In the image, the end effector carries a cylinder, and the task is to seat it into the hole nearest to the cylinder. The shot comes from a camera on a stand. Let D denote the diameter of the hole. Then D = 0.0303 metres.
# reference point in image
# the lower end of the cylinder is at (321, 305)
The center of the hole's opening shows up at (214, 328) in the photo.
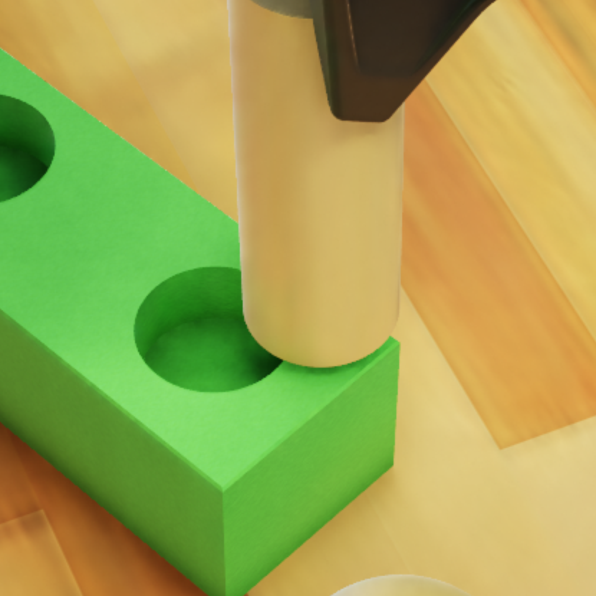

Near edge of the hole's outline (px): (213, 392)
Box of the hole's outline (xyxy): [133, 266, 294, 392]
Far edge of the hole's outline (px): (214, 266)
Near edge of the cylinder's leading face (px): (322, 367)
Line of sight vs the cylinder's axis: 39 degrees
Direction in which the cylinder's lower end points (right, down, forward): [0.05, 0.62, 0.79]
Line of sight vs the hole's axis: 38 degrees
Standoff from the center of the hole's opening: 2 mm
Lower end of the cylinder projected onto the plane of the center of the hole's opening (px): (321, 313)
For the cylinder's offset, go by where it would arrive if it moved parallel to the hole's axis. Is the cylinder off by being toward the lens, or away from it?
Away from the lens, 3 mm.
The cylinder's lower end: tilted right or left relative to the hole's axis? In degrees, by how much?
1 degree right
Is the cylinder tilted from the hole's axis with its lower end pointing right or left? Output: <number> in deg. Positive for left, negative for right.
-1
